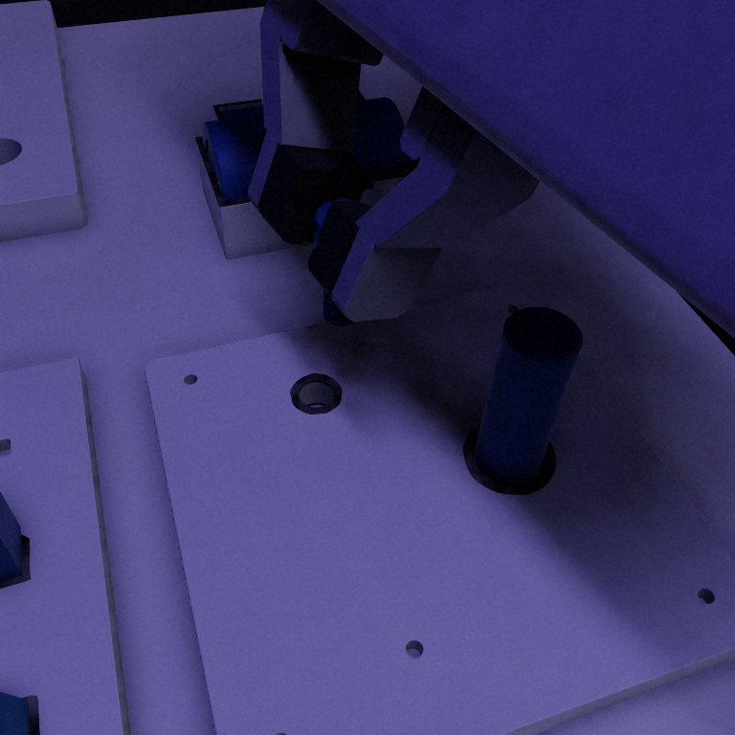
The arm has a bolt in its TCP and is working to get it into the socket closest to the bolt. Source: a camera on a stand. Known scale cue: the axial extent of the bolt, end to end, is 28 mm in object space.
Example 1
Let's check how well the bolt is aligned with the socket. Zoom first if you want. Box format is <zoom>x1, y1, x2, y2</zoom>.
<zoom>210, 300, 390, 480</zoom>
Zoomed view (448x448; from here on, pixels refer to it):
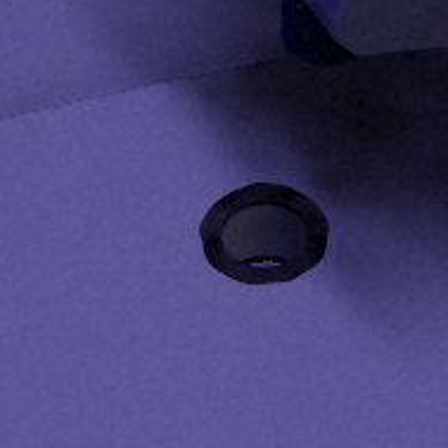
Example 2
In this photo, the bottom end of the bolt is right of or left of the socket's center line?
right
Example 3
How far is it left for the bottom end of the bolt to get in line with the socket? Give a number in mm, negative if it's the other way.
5.8
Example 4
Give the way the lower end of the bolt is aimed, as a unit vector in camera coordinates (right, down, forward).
[-0.07, 0.66, 0.75]
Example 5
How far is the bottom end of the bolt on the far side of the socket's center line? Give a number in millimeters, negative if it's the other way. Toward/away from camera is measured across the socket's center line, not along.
3.5
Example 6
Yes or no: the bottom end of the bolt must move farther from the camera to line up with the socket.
no
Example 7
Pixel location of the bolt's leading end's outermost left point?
(279, 36)
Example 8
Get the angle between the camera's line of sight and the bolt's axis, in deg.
45°
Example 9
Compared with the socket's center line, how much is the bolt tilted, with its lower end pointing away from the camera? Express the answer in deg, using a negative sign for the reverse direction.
2
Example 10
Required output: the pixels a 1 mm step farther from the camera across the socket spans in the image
7.6
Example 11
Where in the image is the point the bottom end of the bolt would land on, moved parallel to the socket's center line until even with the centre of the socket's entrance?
(321, 206)
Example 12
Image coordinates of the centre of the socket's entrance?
(264, 233)
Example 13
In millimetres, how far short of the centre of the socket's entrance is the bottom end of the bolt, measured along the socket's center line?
23.7 mm
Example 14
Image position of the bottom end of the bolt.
(323, 37)
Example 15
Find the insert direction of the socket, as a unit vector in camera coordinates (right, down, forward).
[-0.03, 0.68, 0.74]
